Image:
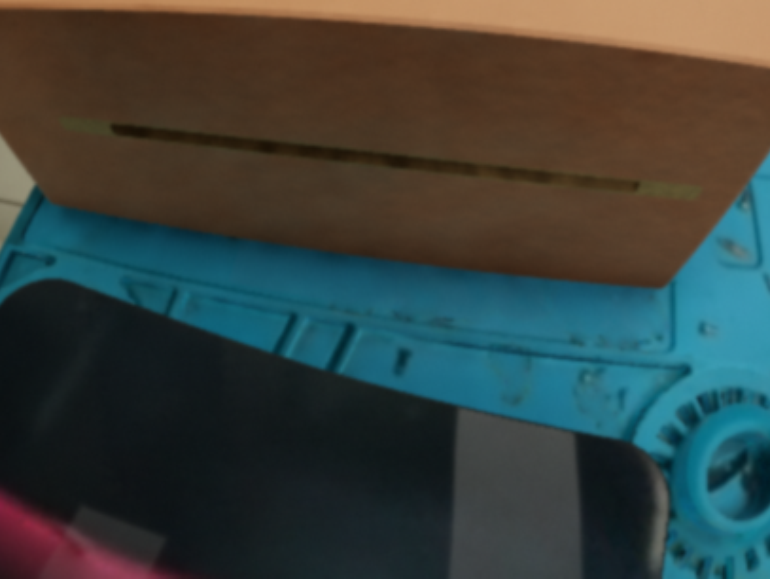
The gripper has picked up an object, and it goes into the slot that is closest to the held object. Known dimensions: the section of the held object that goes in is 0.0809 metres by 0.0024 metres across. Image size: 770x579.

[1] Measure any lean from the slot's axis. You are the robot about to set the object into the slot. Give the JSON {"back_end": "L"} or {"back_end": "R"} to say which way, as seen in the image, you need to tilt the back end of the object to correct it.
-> {"back_end": "R"}
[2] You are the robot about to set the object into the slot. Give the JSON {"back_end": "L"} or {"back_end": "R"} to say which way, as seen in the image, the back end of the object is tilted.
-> {"back_end": "L"}
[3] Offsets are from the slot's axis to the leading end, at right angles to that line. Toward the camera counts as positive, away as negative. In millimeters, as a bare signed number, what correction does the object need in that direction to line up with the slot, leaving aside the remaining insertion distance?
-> -7.0
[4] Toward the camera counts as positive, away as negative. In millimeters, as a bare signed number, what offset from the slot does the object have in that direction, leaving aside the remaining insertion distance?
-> 7.0
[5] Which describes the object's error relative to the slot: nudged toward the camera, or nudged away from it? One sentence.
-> It's nudged toward the camera.
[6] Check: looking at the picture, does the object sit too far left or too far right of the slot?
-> Too far right
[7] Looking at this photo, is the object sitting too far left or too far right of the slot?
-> It's sitting too far right.
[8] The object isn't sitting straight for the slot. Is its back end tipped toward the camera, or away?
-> Toward
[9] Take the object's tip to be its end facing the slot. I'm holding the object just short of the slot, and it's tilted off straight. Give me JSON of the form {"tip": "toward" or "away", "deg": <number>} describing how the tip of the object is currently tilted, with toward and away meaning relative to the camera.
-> {"tip": "away", "deg": 12}
